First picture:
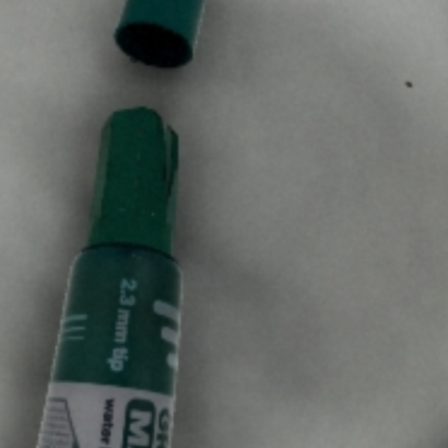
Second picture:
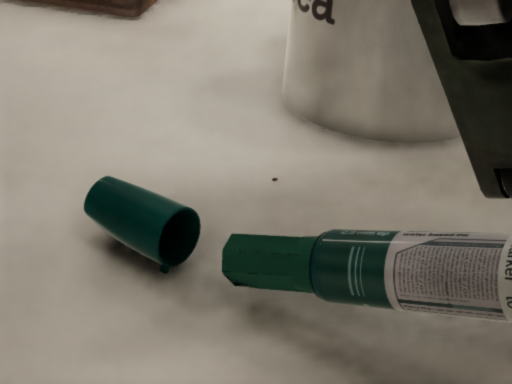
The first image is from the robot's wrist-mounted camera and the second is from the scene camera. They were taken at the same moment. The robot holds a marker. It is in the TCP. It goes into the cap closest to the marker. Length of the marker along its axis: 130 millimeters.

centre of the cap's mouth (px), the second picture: (178, 237)
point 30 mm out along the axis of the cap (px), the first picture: (115, 172)
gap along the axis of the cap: 20.1 mm
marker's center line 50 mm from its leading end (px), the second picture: (398, 270)
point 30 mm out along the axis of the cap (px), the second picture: (257, 275)
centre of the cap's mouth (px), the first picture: (152, 46)
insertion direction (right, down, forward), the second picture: [-0.75, -0.32, 0.58]
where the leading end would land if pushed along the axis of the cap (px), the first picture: (163, 49)
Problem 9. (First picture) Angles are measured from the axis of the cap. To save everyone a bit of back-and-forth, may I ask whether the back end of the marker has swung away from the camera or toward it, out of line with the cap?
Toward
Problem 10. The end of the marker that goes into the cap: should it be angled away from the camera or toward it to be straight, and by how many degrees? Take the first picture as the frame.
Toward the camera, 16°
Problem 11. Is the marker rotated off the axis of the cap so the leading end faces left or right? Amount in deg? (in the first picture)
left, 9°
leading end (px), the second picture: (236, 259)
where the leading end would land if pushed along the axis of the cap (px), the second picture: (185, 234)
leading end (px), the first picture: (140, 130)
